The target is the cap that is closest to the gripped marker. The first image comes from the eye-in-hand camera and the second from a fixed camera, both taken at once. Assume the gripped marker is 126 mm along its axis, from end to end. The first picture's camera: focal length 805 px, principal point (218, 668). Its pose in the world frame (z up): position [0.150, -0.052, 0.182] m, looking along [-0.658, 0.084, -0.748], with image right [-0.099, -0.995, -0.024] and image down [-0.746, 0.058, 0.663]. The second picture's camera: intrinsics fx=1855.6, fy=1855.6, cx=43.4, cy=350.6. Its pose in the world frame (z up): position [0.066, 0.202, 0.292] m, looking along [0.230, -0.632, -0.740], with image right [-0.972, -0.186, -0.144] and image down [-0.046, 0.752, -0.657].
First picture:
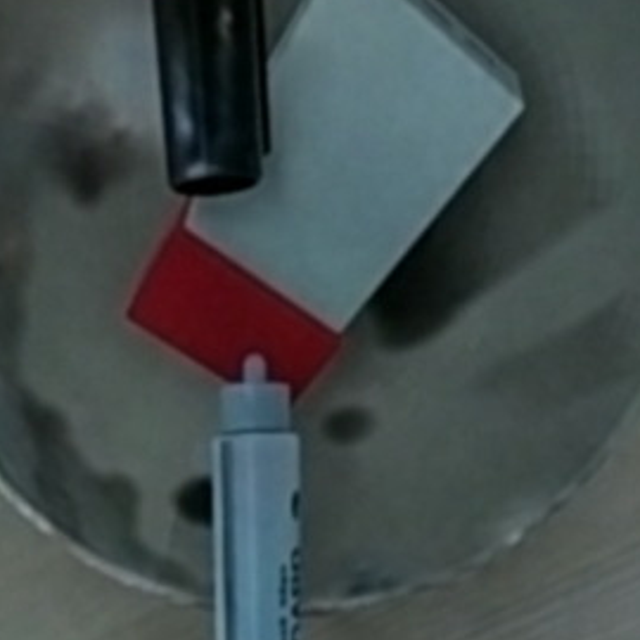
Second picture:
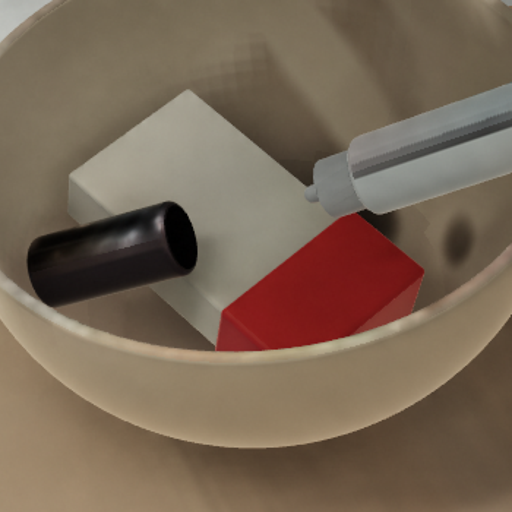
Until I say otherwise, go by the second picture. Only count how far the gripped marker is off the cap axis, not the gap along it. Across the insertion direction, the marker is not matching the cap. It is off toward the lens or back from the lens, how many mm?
Back from the lens, 4.5 mm.
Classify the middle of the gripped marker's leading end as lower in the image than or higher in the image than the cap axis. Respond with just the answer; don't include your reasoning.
Higher
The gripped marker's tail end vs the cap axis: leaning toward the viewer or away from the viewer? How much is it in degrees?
7° toward
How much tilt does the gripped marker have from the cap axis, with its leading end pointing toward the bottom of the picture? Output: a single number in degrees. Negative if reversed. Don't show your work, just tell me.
3
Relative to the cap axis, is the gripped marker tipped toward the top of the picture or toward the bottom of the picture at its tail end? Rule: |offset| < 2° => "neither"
Up
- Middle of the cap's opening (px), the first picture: (216, 186)
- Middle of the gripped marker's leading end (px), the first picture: (254, 354)
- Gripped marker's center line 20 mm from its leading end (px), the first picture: (256, 477)
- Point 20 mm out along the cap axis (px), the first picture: (226, 325)
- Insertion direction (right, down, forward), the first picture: [-0.08, -0.94, -0.33]
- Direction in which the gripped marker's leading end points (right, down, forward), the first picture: [-0.02, -0.98, -0.22]
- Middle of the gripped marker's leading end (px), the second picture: (305, 196)
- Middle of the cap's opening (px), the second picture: (181, 237)
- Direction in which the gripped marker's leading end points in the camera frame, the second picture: [-0.77, 0.24, 0.59]
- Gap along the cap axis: 24.8 mm
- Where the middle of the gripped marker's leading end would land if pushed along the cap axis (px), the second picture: (188, 227)
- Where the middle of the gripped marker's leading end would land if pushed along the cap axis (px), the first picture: (243, 186)
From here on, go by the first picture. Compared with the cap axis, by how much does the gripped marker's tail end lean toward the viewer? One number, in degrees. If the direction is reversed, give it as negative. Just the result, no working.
7
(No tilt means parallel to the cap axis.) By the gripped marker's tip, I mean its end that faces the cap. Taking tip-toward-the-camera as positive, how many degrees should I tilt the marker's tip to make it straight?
7 degrees
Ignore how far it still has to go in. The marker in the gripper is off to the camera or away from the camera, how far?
Away from the camera, 1.8 mm.
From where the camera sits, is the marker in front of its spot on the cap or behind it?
behind
